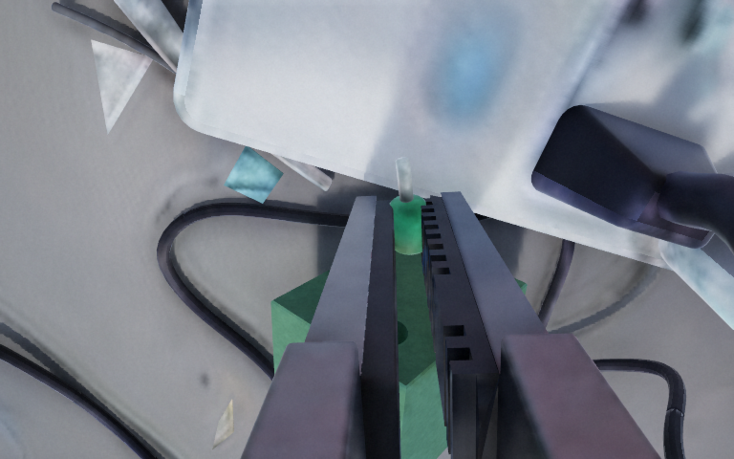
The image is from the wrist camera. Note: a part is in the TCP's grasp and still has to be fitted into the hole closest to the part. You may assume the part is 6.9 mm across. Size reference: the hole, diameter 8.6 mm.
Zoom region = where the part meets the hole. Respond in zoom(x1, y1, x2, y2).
zoom(250, 110, 520, 380)
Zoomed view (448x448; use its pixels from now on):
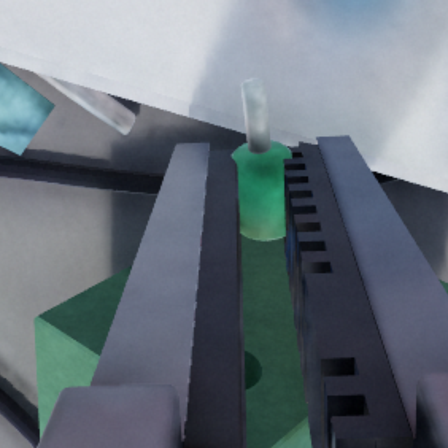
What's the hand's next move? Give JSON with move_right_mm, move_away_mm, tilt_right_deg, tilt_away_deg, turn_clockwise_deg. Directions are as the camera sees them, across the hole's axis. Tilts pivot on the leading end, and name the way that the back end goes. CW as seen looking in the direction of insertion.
{"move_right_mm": -3.4, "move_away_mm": -0.3, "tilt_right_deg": 10, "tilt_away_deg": 0, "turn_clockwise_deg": 0}
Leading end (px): [268, 227]
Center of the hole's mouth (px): [225, 368]
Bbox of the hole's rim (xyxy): [188, 345, 262, 392]
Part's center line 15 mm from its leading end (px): [254, 96]
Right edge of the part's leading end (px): [300, 225]
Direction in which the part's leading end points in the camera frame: [0.13, 0.88, 0.45]
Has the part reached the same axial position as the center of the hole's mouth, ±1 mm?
No
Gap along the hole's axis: 19 mm
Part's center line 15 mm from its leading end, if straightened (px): [280, 96]
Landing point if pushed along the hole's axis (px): [254, 369]
